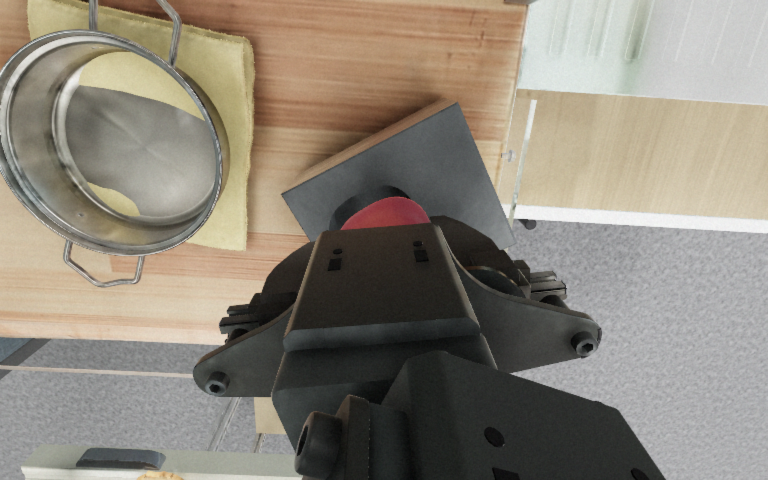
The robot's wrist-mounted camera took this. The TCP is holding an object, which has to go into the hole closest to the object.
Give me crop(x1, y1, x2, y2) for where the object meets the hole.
crop(270, 110, 500, 340)
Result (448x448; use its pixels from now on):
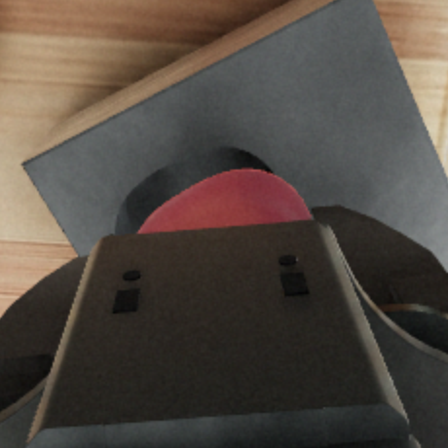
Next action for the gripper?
Shift the object 5.0 mm to the left. Then guide it straight in.
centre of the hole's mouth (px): (207, 233)
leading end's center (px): (229, 260)
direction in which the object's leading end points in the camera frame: [-0.01, -0.37, 0.93]
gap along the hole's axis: 17.6 mm
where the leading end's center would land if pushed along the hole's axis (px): (227, 233)
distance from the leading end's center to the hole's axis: 5.0 mm
